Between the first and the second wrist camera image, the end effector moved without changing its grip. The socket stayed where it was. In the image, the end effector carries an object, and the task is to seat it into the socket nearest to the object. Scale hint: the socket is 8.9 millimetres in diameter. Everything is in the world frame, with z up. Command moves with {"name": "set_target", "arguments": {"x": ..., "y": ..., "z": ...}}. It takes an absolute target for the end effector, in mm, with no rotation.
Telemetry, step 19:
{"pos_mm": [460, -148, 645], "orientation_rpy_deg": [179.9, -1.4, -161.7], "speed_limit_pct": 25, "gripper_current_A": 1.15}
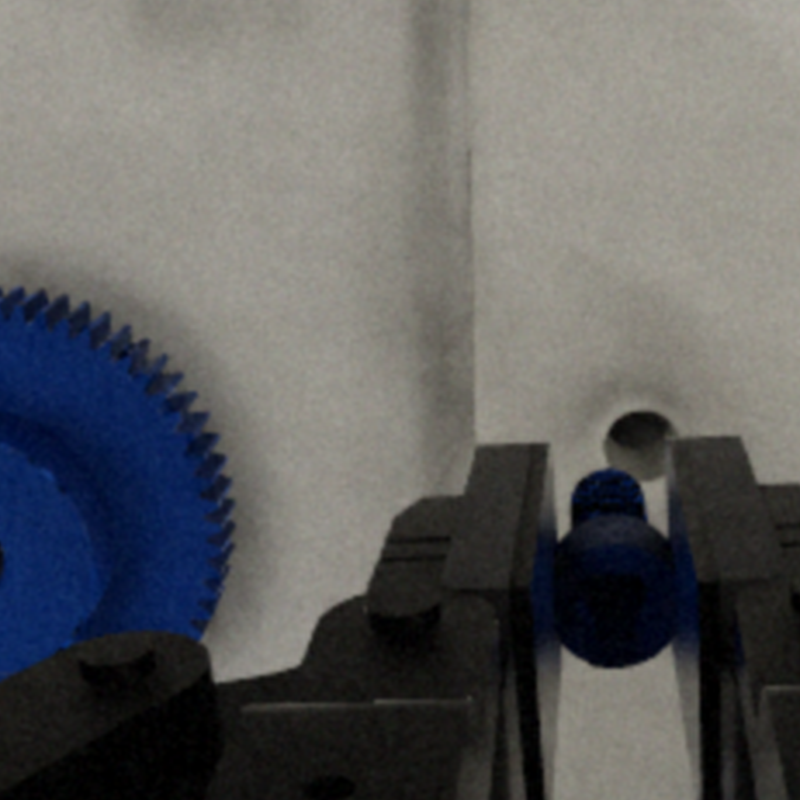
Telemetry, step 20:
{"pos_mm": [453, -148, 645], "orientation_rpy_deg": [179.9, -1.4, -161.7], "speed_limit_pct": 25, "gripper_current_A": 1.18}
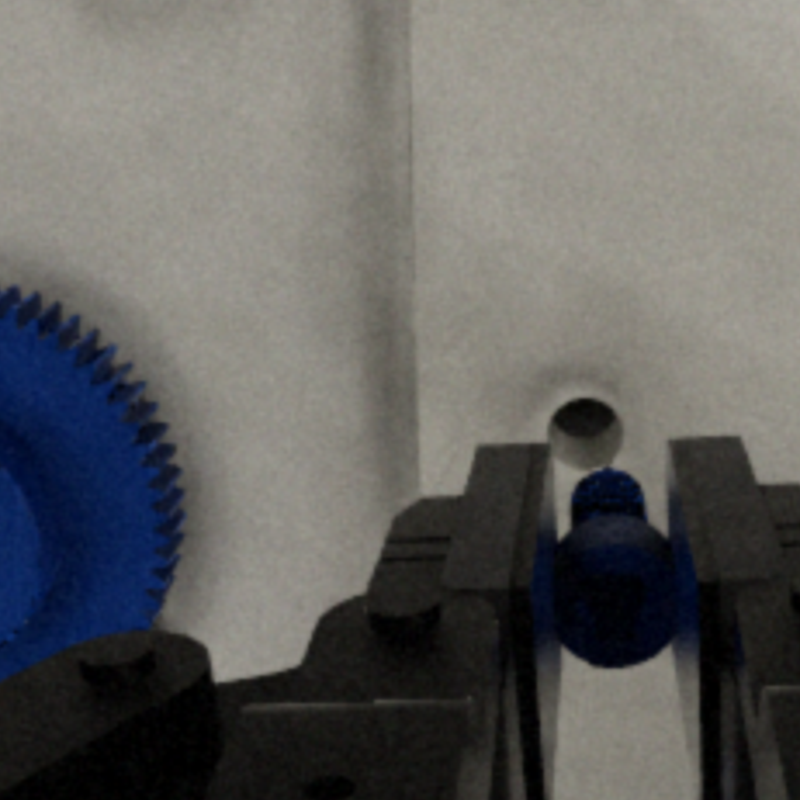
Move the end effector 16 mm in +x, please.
{"name": "set_target", "arguments": {"x": 469, "y": -148, "z": 645}}
